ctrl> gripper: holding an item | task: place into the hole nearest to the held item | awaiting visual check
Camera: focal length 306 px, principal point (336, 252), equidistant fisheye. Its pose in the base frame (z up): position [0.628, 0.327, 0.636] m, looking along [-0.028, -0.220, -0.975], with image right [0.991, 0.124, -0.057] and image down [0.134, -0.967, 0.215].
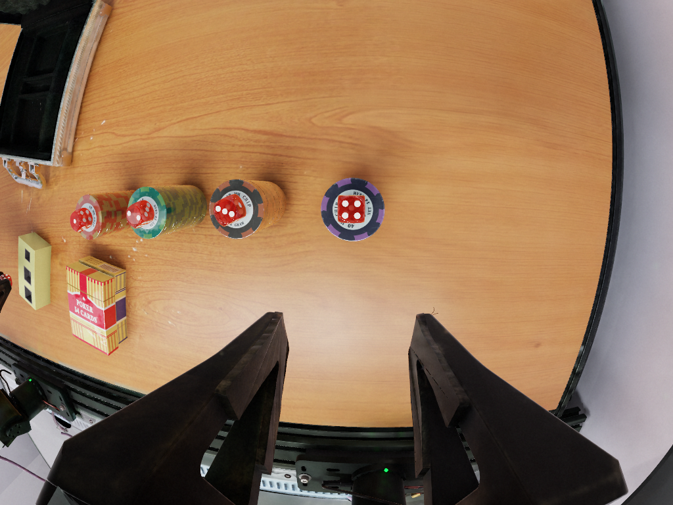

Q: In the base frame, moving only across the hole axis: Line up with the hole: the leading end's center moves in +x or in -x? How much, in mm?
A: Unclear from this view: probably between 10.0 mm -x and 3.0 mm +x. I'd look again from closer, or from another side.

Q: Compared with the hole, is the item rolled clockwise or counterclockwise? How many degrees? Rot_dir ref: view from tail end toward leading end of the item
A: Hard to tell from this view: probably between 21° clockwise and 17° counterclockwise. I'd look again from closer, or from another side.

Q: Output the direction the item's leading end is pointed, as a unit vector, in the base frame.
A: [-0.02, -0.11, -0.99]

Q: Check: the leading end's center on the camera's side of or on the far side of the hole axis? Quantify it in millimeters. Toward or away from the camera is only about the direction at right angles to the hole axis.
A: Unclear from this view: somewhere between 13.0 mm to the camera's side and 2.0 mm to the far side. I'd look again from closer, or from another side.

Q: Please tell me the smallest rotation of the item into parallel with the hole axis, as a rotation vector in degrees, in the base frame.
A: [7, -1, 0]
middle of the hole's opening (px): (27, 275)
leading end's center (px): (9, 281)
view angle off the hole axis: 63°
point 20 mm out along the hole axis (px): (16, 279)
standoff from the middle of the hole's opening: 32.8 mm
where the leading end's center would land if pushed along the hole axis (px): (27, 274)
